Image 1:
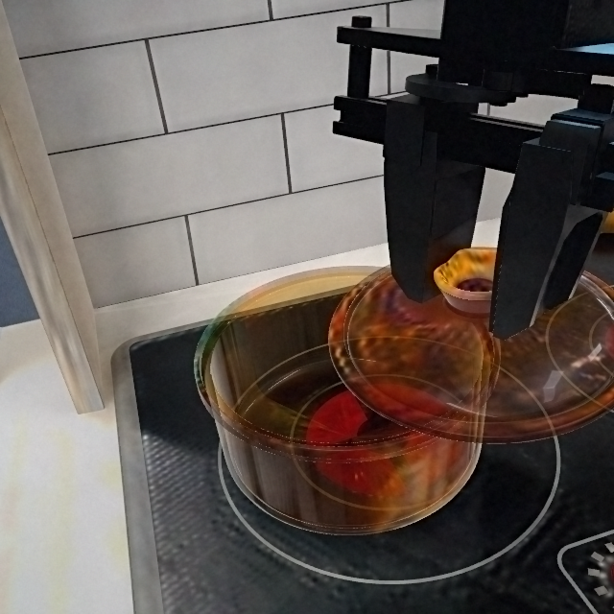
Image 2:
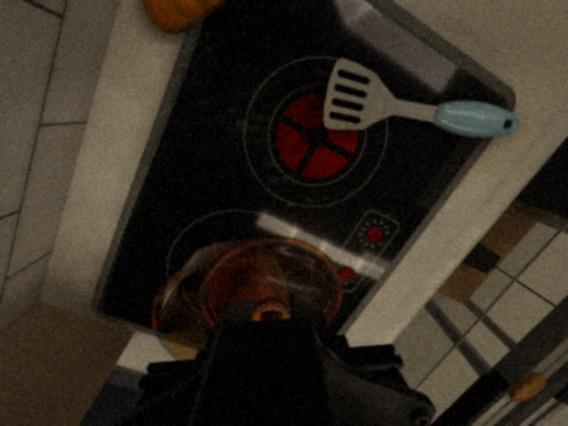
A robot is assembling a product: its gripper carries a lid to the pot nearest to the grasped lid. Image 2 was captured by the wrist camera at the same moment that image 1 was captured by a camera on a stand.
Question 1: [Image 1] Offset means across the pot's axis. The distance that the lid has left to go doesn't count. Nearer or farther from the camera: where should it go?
farther
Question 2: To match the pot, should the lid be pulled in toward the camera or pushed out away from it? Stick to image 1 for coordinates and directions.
Pushed out
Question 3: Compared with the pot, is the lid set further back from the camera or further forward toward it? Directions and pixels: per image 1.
Further forward
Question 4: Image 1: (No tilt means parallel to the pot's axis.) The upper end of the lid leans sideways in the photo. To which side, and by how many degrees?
Left, 1.6°
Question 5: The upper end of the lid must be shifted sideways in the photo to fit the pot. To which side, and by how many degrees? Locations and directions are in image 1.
Right, 1.6°
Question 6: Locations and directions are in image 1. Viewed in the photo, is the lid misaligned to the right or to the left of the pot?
Right
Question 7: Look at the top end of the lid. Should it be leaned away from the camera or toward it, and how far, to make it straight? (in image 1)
Away from the camera, 2.8 degrees
